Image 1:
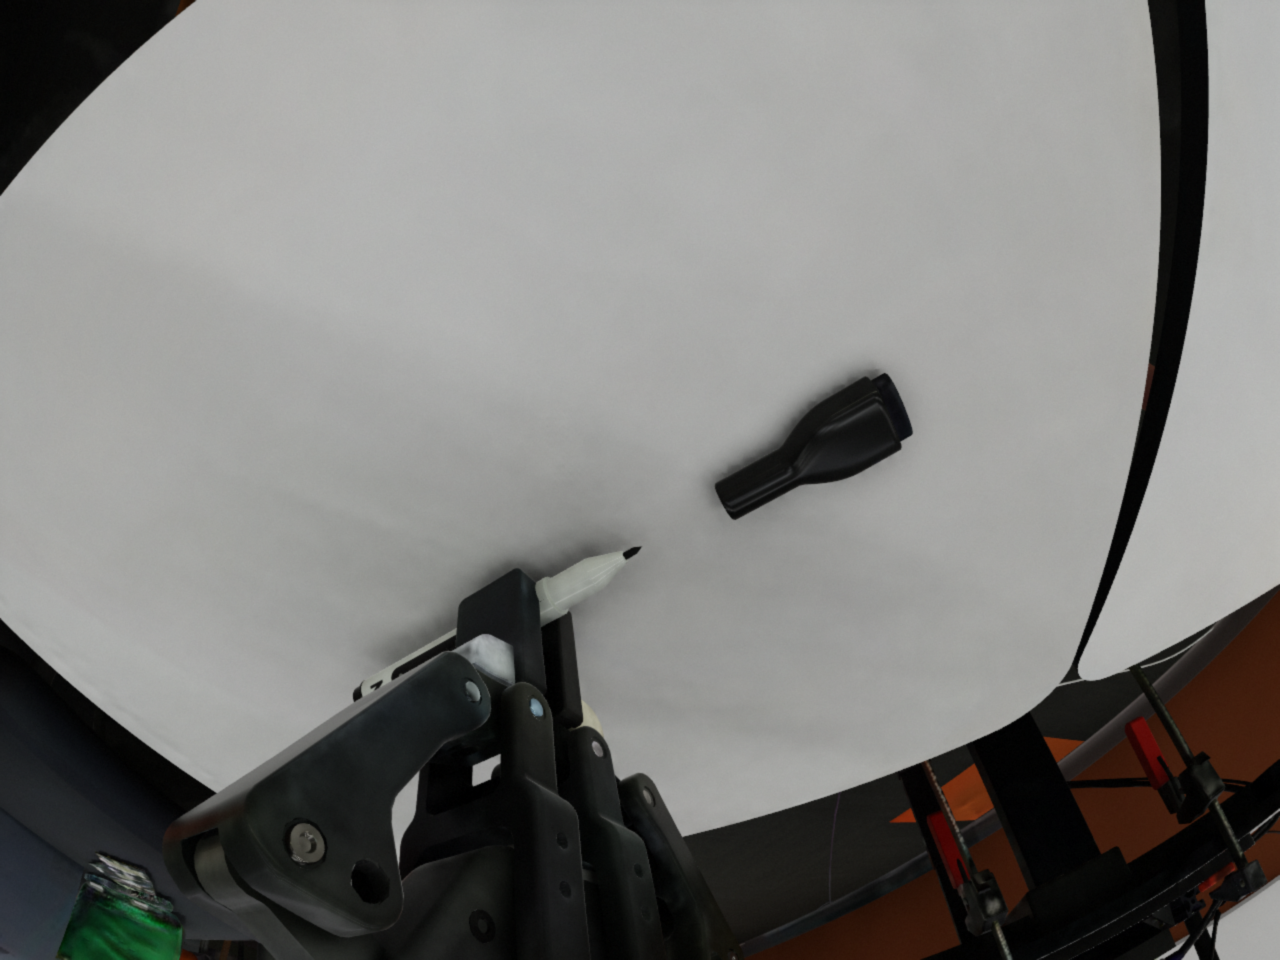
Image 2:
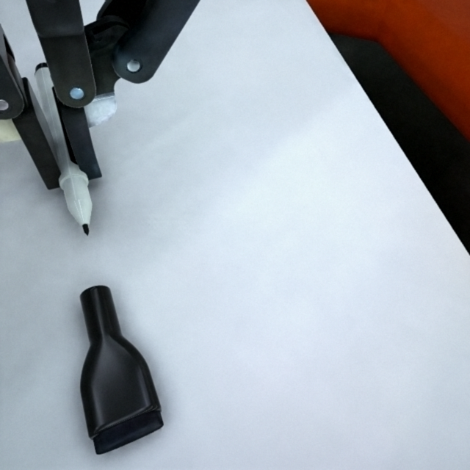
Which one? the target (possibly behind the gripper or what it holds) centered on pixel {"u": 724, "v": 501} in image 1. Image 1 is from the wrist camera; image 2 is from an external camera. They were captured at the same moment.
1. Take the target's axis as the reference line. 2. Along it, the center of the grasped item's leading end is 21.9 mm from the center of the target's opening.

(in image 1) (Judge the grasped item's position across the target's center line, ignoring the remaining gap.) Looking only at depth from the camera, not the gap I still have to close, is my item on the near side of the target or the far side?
It's on the near side.
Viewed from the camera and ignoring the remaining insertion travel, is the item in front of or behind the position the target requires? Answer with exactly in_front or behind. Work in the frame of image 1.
in_front
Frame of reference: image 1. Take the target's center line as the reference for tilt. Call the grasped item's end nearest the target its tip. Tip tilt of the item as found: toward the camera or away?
As found, the tip is tilted 2° away from the camera.
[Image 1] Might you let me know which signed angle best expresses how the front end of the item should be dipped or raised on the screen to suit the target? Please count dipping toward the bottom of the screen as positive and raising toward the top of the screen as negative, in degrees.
+2°
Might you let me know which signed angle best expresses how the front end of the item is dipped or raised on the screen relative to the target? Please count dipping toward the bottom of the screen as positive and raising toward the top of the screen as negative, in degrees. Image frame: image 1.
-2°
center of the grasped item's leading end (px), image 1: (642, 546)
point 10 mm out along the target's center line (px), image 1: (688, 521)
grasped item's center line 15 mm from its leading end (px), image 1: (591, 575)
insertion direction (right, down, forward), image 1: [0.84, -0.48, -0.25]
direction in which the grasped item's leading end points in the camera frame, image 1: [0.84, -0.51, -0.21]
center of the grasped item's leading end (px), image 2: (87, 236)
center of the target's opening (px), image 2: (95, 293)
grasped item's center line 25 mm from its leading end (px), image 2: (74, 185)
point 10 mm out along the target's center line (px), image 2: (89, 268)
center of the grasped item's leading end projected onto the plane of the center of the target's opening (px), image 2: (100, 286)
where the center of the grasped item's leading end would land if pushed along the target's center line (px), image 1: (722, 503)
